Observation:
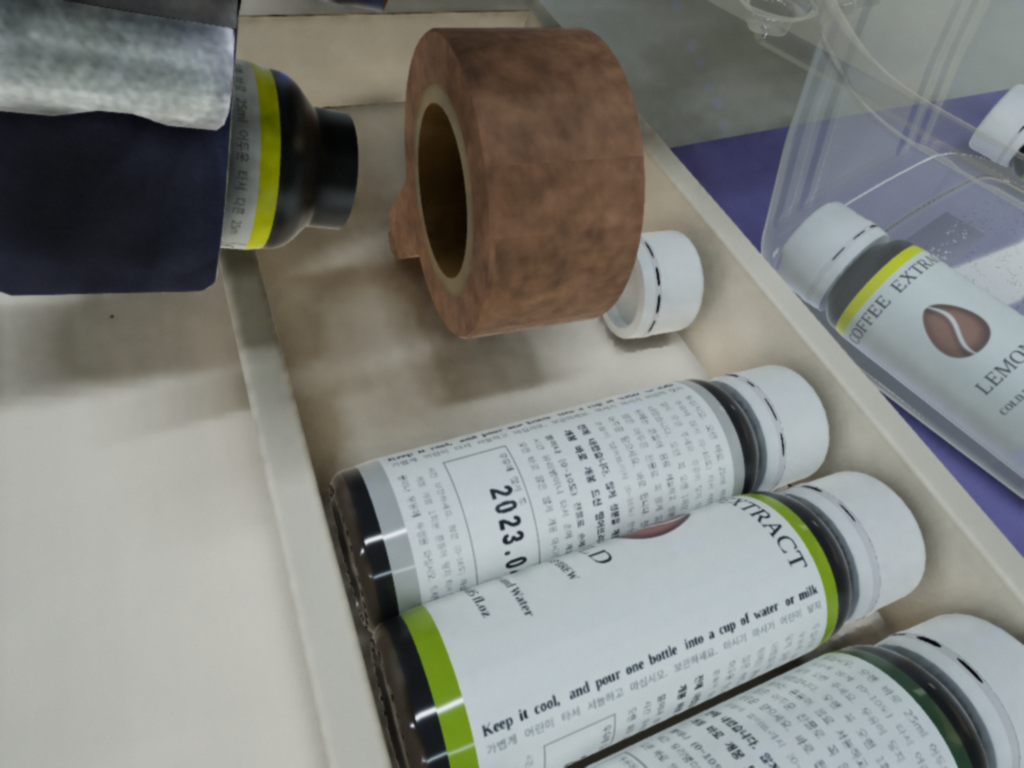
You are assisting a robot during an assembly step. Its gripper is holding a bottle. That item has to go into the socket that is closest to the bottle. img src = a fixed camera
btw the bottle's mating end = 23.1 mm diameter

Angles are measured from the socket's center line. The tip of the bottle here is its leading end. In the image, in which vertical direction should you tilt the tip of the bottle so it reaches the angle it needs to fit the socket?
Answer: Up

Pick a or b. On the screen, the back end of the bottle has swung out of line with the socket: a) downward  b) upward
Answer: b

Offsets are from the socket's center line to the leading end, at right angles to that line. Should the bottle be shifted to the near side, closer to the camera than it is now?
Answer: No

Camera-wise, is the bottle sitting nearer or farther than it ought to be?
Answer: nearer

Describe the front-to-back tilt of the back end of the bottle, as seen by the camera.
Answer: Leaning toward the camera

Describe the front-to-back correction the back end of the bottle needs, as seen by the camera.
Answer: Leaning away from the camera

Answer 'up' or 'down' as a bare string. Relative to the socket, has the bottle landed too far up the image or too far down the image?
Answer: up

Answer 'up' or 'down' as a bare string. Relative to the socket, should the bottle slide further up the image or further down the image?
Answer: down

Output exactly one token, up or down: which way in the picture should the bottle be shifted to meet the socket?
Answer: down
